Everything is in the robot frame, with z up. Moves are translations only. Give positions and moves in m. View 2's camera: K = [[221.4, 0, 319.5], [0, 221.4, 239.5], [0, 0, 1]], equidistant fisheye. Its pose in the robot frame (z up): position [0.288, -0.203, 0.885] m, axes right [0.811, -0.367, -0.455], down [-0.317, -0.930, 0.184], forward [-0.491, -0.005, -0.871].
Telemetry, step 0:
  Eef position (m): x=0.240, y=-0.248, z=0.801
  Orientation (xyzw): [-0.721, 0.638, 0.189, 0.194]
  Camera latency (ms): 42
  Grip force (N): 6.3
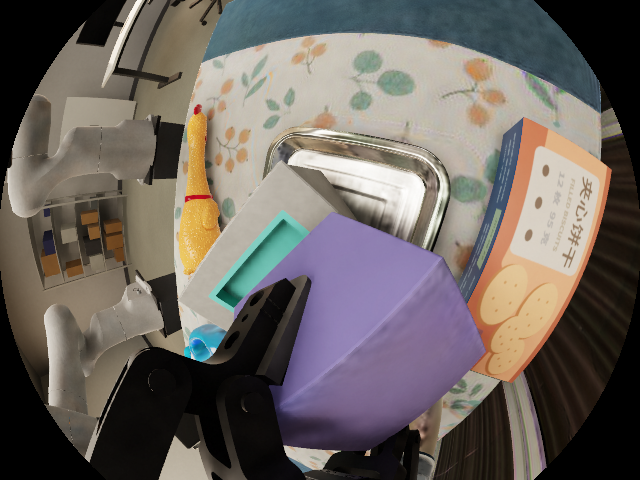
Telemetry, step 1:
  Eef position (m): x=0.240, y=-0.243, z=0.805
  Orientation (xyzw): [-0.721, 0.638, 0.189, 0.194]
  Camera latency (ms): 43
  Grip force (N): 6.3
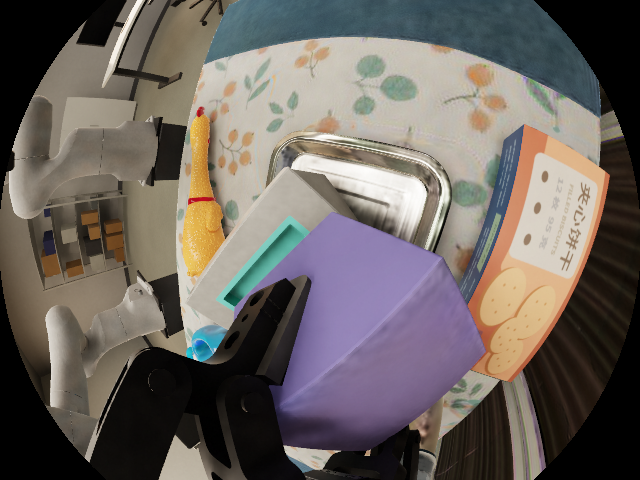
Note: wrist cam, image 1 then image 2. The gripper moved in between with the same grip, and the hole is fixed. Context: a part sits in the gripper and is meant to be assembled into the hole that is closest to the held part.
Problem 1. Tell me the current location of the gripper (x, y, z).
x=0.240, y=-0.243, z=0.805
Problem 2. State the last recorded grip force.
6.3 N
